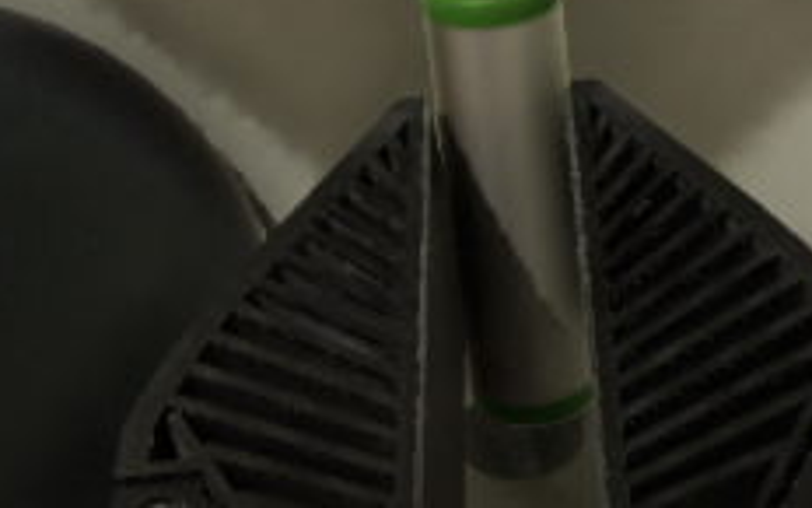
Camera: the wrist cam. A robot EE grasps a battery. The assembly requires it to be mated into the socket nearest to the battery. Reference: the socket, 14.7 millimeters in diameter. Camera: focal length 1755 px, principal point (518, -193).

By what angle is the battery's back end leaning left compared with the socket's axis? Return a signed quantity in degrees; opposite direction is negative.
0.9
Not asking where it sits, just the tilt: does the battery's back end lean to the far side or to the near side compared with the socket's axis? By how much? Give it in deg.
Far side, 7.1°
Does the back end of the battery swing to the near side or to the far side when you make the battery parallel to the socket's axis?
Near side
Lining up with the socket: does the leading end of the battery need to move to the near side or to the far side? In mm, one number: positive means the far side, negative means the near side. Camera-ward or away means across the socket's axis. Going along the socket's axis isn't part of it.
4
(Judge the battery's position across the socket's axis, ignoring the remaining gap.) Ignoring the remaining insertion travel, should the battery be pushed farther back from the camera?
Yes.
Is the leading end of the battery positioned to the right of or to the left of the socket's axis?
Right
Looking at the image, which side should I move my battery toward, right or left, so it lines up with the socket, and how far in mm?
Left, 2 mm
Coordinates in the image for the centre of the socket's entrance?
(521, 431)
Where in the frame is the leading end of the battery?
(537, 399)
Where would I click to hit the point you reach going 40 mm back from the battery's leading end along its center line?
(498, 62)
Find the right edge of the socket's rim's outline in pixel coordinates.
(586, 424)
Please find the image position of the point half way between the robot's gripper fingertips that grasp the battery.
(512, 193)
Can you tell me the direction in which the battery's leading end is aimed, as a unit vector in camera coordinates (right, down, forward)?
[0.10, 0.95, 0.28]
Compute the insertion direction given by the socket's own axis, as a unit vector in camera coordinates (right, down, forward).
[0.08, 0.91, 0.40]
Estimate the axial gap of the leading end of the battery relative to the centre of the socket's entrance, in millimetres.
7 mm
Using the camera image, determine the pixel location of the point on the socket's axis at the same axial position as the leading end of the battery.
(515, 378)
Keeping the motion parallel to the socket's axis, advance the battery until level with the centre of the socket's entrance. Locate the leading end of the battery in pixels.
(542, 452)
